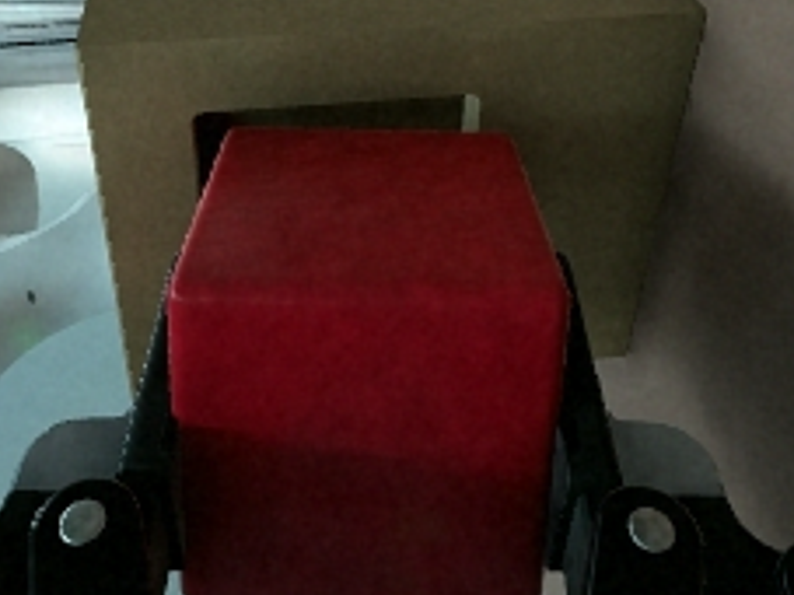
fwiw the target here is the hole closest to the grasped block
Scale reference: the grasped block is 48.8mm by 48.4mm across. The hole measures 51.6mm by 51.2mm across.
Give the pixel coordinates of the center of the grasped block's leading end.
[367, 253]

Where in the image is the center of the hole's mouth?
[338, 215]

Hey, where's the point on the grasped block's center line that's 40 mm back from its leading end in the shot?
[365, 409]

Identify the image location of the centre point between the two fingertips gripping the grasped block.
[370, 280]

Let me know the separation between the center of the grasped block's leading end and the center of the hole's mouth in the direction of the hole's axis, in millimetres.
13 mm

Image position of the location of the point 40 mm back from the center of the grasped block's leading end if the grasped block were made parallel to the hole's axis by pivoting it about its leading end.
[408, 457]

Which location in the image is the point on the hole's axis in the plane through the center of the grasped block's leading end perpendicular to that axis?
[346, 264]

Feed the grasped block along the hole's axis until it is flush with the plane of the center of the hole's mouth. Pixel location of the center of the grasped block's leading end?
[357, 205]

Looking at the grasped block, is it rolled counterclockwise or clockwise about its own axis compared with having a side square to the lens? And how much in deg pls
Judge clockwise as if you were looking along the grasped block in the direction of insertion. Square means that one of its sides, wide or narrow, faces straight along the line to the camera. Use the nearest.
clockwise, 1 degree

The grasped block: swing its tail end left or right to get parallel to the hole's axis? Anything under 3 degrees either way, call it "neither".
right

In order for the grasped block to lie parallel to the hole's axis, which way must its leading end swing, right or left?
left

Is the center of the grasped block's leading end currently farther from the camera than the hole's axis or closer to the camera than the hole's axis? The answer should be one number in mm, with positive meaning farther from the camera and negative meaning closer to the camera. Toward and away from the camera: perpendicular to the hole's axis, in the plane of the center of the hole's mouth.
-2

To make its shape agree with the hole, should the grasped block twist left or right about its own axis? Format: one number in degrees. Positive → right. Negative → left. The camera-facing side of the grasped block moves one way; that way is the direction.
-1

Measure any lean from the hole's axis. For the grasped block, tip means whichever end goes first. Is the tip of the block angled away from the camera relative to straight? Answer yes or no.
yes

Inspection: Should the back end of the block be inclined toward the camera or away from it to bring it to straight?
The back end should be inclined 15° away from the camera.

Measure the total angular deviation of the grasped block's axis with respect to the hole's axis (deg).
16 degrees
